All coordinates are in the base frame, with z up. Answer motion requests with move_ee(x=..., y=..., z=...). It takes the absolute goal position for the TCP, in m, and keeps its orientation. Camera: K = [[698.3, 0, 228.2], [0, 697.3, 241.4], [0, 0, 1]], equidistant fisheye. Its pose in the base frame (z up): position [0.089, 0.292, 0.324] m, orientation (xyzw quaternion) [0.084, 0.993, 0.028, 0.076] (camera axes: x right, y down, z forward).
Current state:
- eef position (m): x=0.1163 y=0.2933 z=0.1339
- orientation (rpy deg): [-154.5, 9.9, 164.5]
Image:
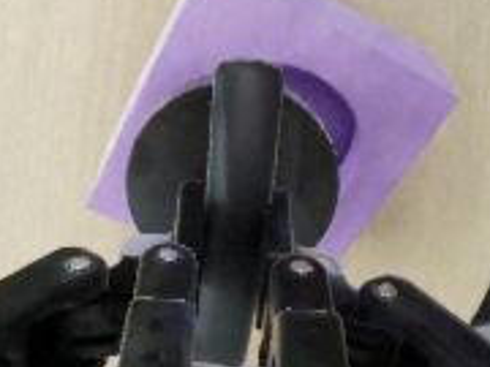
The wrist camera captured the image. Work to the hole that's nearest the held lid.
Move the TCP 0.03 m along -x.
move_ee(x=0.0863, y=0.2933, z=0.1339)

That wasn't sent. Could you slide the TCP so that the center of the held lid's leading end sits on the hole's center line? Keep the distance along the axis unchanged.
move_ee(x=0.1057, y=0.2964, z=0.1319)

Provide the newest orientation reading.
[-154.5, 9.9, 164.5]
